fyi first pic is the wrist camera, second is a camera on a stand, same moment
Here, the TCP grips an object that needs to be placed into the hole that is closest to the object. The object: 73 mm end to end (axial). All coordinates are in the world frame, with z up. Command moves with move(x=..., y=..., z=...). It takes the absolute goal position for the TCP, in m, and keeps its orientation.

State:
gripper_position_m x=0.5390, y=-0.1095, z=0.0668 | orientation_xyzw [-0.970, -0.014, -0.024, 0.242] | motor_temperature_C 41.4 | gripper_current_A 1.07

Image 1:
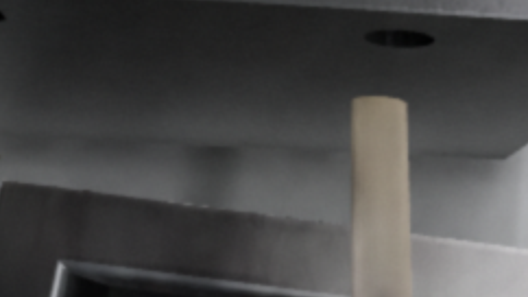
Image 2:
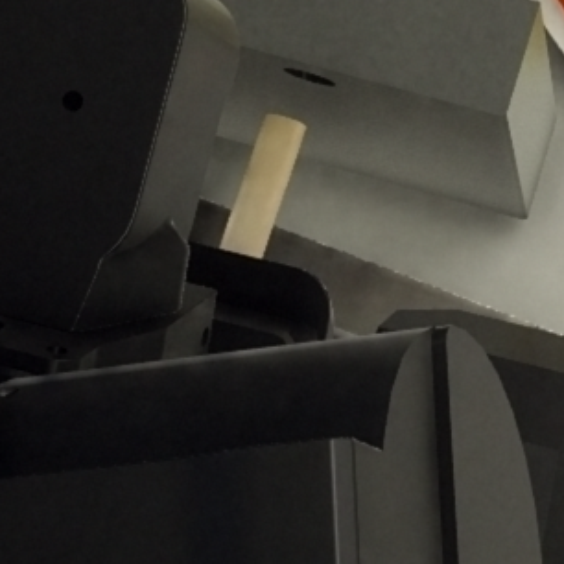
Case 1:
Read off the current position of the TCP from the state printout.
x=0.5390, y=-0.1095, z=0.0668

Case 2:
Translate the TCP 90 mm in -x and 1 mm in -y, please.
move(x=0.4490, y=-0.1105, z=0.0668)
